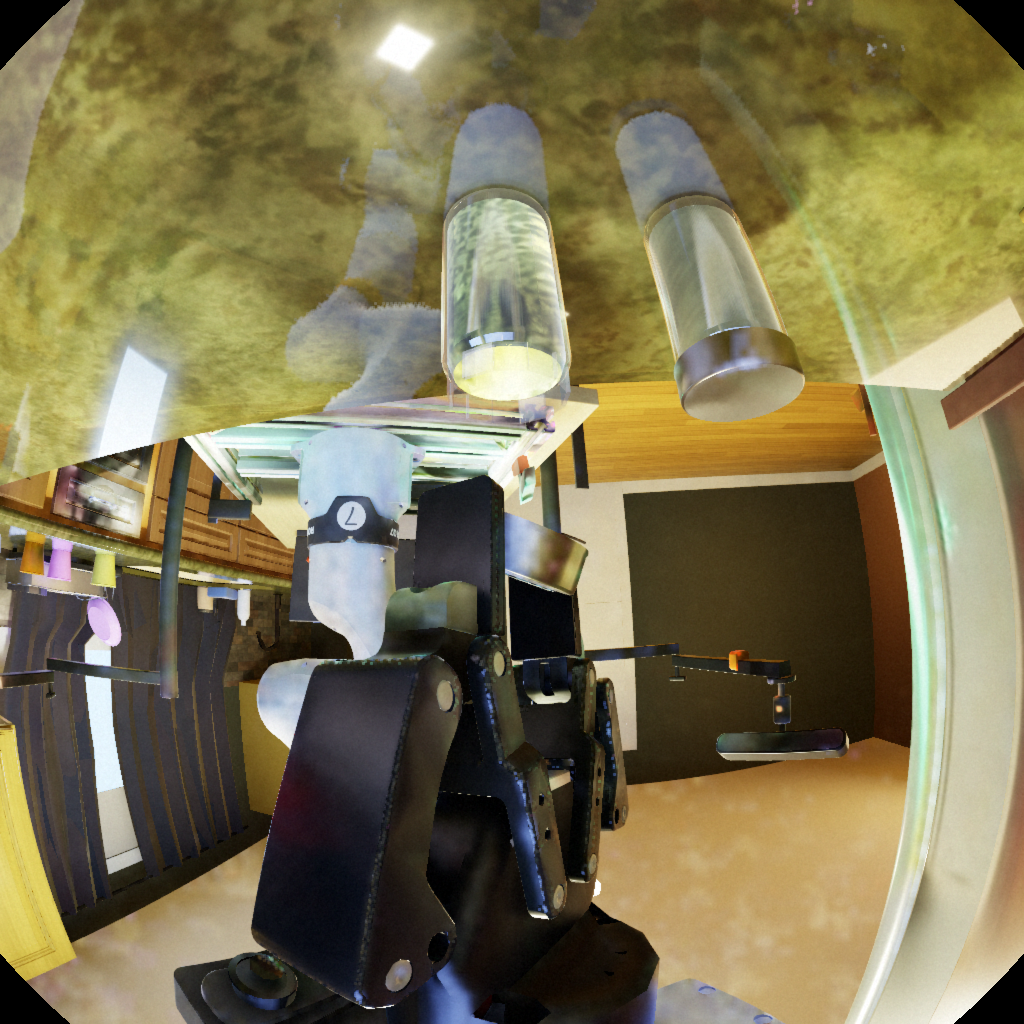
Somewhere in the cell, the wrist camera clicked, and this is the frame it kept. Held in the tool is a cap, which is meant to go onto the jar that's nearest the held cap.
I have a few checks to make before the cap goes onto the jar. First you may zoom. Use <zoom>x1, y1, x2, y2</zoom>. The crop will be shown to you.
<zoom>350, 260, 710, 620</zoom>
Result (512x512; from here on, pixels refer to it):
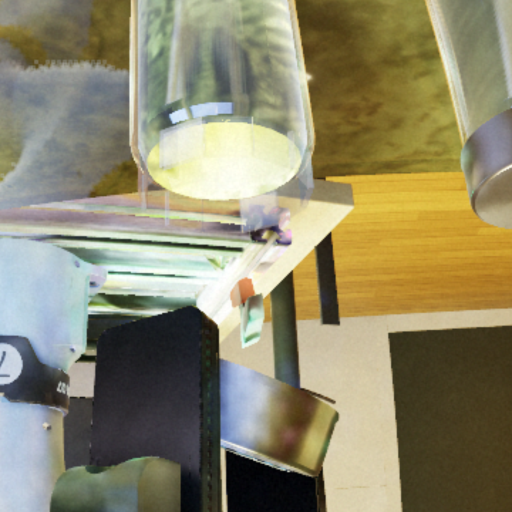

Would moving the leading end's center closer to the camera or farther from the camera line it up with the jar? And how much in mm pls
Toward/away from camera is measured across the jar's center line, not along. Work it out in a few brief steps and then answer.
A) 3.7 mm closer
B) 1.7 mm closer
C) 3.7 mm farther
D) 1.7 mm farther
Leading end at [232, 379], jar at [225, 198]
Gap along the axis ≈ 41.6 mm
Pushed straight on, it lands at [225, 194]
Its miss has a component of 3.6 px closer to the camera
Scale that way ≈ 2.07 px/mm
Offset = 3.6 / 2.07 = 1.7 mm
=> D

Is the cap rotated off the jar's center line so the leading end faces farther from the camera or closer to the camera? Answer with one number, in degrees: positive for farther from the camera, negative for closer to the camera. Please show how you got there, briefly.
If it were straight, the cap would be seen about 78° from end-on
It's seen about 83° from end-on
Its rear end leans 83 - 78 = 5° farther from the camera, so its leading end points closer to the camera
=> -5

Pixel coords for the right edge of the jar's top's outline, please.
[313, 195]

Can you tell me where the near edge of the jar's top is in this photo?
[223, 152]

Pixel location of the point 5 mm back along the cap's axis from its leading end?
[224, 402]

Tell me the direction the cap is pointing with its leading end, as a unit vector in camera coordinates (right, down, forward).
[0.34, -0.93, 0.15]

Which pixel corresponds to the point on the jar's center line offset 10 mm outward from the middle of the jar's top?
[226, 238]

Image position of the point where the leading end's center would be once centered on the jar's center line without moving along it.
[232, 381]
